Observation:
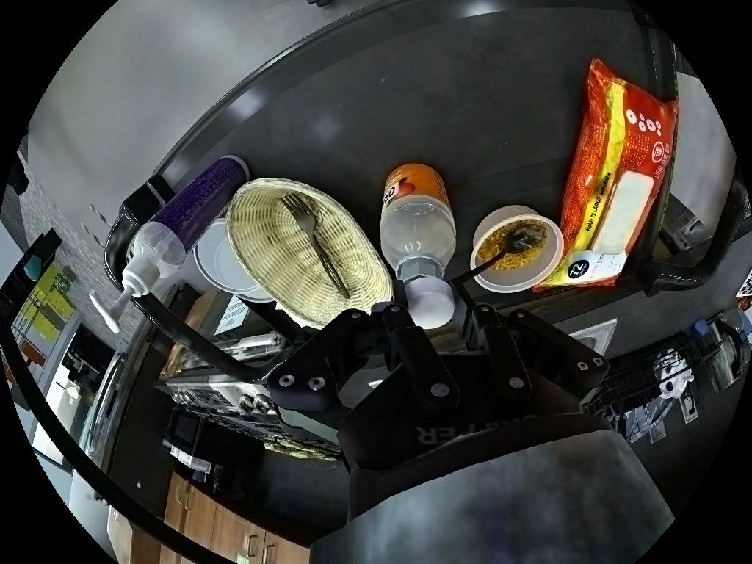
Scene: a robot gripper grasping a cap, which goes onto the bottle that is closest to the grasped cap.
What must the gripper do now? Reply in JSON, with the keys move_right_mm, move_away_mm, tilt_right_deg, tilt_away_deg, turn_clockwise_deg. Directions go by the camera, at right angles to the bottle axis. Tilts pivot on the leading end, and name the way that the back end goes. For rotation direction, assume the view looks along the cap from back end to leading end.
{"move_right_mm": -3.3, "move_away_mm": -4.1, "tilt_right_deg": -1, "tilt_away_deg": 5, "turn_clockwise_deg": 0}
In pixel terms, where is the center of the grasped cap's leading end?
[426, 296]
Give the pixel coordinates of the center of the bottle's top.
[421, 289]
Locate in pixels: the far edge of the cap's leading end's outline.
[427, 314]
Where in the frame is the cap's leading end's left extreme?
[400, 298]
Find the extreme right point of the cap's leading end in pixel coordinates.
[452, 294]
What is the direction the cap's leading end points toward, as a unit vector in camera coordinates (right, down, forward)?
[0.07, -0.66, 0.74]
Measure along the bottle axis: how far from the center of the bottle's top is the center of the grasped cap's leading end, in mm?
3.2 mm
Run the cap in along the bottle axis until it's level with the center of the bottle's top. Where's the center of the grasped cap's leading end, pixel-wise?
[426, 293]
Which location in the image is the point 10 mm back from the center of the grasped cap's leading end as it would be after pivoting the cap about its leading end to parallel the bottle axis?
[427, 309]
